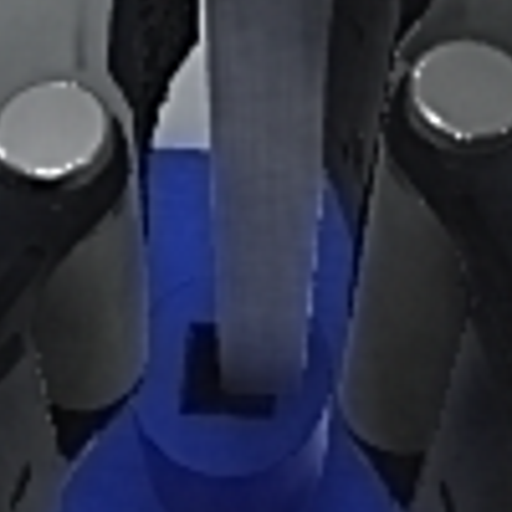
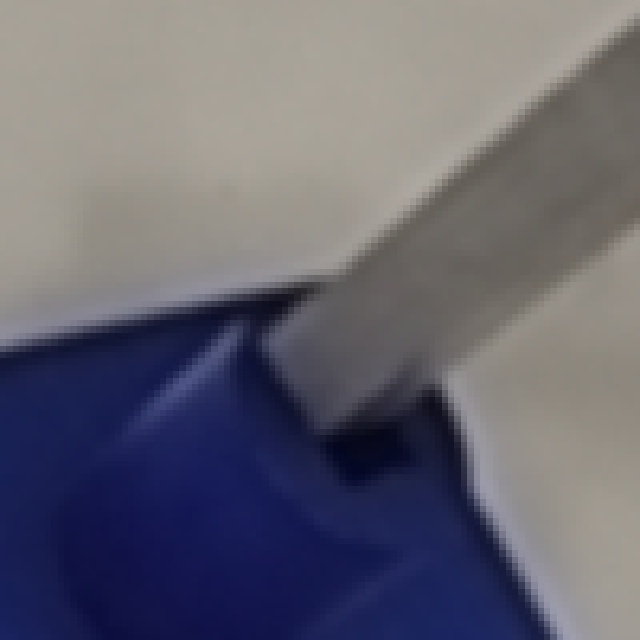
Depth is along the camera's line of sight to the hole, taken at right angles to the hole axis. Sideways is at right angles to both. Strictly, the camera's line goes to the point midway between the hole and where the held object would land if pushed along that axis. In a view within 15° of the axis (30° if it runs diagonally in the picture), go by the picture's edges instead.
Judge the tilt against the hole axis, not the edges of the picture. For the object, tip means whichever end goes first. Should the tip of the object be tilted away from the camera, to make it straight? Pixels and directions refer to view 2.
Yes
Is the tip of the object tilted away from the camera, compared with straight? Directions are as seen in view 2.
No
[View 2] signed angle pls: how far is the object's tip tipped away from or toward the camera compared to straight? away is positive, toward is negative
-2°
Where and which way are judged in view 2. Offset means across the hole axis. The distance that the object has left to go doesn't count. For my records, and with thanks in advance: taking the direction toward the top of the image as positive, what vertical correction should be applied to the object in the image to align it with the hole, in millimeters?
-6.1 mm
